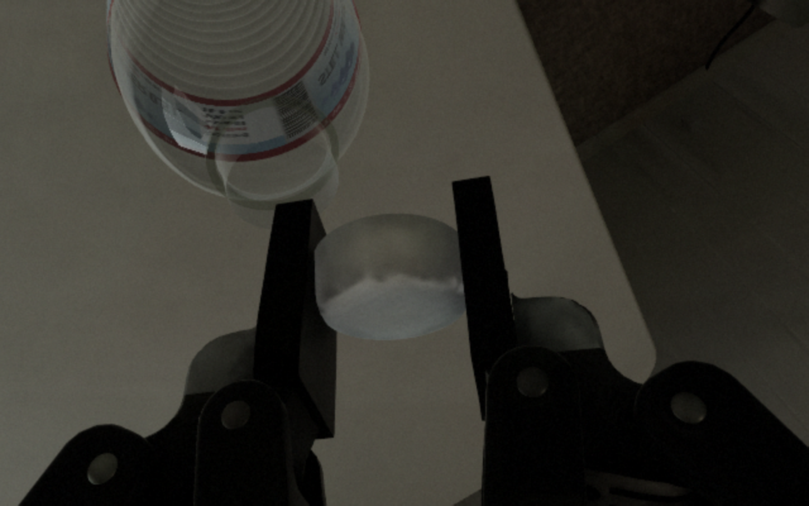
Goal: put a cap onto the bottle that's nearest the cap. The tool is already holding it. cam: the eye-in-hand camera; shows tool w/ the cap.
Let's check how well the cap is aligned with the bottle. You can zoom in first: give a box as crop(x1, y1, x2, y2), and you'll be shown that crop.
crop(160, 50, 570, 460)
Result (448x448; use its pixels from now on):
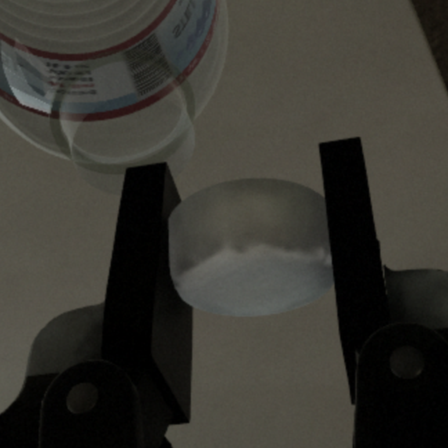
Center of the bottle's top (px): (135, 147)
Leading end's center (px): (251, 223)
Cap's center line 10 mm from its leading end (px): (255, 276)
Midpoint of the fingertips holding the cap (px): (250, 188)
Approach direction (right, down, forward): [-0.32, -0.65, 0.69]
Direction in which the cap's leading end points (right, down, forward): [-0.07, -0.86, 0.51]
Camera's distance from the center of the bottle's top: 13.2 cm
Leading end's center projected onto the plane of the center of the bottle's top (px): (217, 150)

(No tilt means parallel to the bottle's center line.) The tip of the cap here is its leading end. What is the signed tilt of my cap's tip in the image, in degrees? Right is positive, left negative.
16.7°

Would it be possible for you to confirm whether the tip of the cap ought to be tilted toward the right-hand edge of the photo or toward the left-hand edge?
It ought to be tilted toward the left-hand edge.

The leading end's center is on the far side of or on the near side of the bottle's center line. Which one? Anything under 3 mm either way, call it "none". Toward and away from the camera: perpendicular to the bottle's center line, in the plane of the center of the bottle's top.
Far side

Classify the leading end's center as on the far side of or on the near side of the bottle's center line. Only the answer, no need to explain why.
Far side

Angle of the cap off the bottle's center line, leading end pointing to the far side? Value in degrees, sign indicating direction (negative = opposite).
-13.1

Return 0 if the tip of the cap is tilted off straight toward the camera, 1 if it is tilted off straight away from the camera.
0
